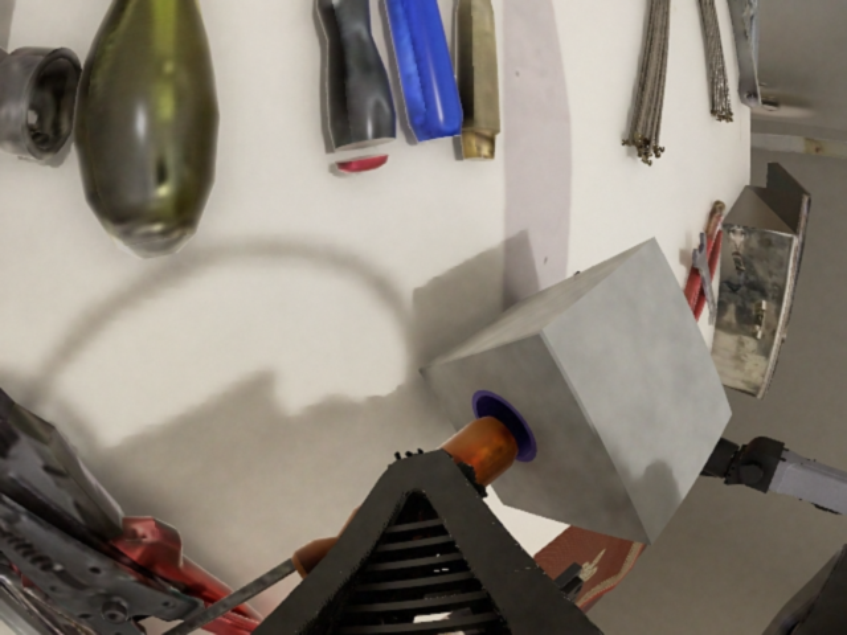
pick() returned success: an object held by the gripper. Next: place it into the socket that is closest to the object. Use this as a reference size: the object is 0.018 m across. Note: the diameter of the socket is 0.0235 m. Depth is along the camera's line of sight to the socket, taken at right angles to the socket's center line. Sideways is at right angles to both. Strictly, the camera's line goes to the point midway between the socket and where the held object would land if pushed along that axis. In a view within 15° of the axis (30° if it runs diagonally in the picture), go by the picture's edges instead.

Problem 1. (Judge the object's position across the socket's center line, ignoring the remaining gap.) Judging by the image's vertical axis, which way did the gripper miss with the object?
Down

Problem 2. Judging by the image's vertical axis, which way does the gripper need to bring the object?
Up

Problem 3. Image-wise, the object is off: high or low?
Low

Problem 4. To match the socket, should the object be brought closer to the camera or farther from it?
Farther

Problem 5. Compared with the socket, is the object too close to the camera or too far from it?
Too close

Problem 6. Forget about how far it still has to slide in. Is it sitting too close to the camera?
Yes

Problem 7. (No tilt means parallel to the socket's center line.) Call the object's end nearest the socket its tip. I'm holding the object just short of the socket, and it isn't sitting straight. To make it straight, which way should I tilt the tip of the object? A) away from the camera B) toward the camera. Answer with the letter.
A

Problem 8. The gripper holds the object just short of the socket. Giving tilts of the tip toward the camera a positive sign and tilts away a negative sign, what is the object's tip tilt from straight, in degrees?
+1.5°

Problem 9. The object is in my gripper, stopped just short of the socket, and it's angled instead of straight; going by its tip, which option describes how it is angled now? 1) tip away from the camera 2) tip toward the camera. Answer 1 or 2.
2
